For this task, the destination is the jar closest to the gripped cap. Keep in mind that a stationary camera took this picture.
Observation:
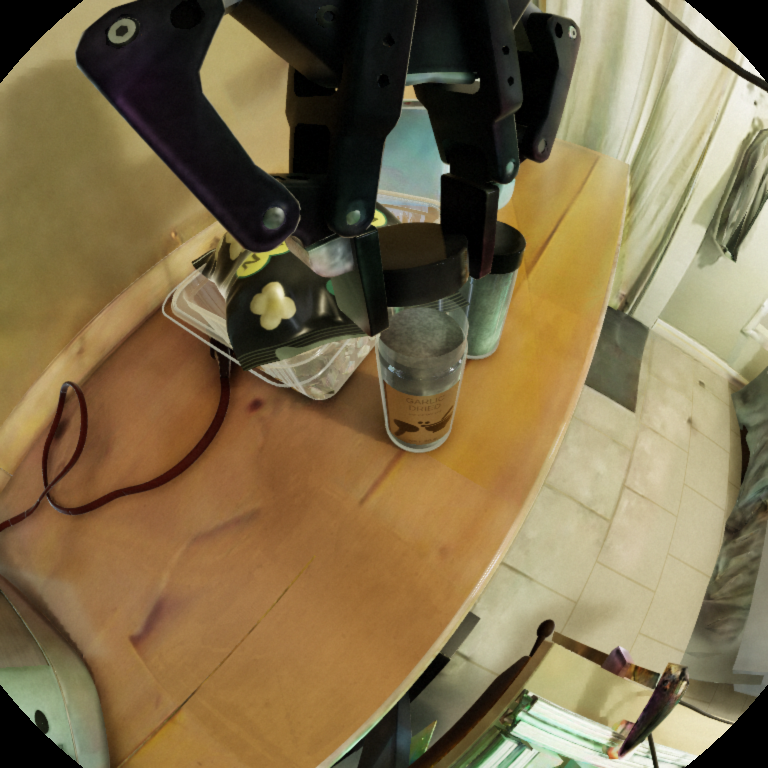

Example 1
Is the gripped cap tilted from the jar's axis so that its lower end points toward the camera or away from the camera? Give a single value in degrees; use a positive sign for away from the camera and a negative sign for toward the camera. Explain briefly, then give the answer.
Lower end at x=407, y=274
10 mm back along its center line: x=404, y=249
If it were straight, that would be at x=407, y=251
The difference has a component of 2.4 px away from the camera
At about 1.51 px/mm, that's 2.4 / 1.51 = 1.6 mm
Its back end leans asin(1.6 / 10) = 9° that way, so its lower end points toward the camera
Answer: -9

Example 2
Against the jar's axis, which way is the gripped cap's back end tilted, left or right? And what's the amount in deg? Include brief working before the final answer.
Lower end at x=407, y=274
10 mm back along its center line: x=404, y=249
If it were straight, that would be at x=407, y=251
The difference has a component of 2.9 px left
At about 2.87 px/mm, that's 2.9 / 2.87 = 1.0 mm
Its back end leans asin(1.0 / 10) = 6° that way, so its lower end points right
Answer: left, 6°
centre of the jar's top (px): x=421, y=335
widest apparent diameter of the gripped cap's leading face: 122 px
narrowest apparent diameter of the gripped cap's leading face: 56 px
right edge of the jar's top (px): x=463, y=336
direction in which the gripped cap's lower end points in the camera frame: [0.16, 0.69, 0.71]
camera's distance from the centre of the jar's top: 14.8 cm
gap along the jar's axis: 33.4 mm
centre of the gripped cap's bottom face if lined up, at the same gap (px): x=423, y=273
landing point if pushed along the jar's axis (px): x=409, y=335
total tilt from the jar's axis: 11°
